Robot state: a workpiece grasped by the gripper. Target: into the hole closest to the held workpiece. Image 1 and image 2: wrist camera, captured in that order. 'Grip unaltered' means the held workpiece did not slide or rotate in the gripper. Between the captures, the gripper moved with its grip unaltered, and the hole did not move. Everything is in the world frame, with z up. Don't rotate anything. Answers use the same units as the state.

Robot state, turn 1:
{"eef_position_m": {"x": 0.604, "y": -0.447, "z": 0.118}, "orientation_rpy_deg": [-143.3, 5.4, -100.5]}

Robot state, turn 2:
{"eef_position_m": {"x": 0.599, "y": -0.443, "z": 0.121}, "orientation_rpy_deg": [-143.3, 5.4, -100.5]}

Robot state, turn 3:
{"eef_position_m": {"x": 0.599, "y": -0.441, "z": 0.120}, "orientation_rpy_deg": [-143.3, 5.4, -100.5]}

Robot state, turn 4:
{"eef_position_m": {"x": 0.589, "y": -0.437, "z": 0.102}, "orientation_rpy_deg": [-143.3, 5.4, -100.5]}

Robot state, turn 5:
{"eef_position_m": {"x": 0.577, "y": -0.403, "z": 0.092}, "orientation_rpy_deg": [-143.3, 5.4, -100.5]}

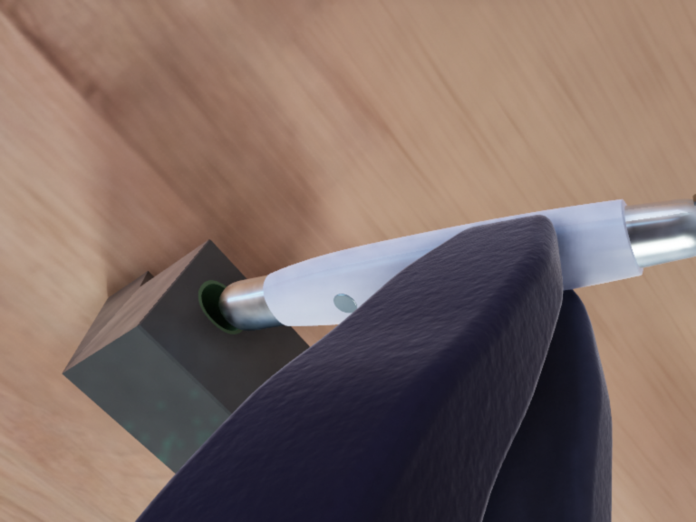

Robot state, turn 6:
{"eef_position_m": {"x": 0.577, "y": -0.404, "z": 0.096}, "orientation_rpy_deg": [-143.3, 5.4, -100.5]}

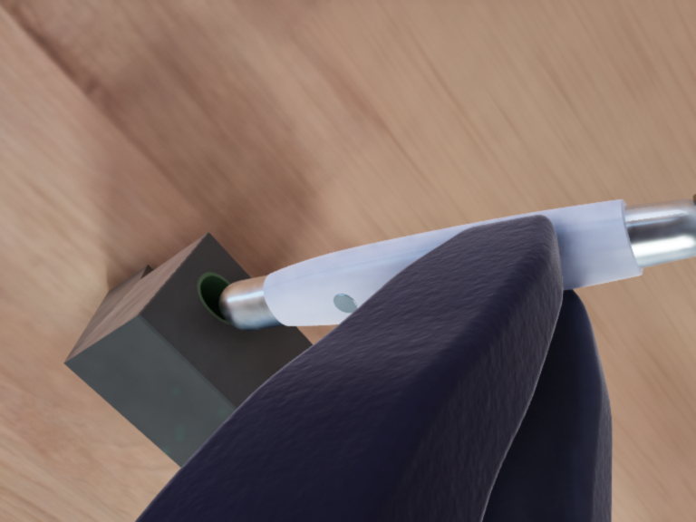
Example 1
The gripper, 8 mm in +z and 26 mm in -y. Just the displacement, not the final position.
{"x": 0.000, "y": -0.026, "z": 0.008}
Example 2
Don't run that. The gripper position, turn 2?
{"x": 0.599, "y": -0.443, "z": 0.121}
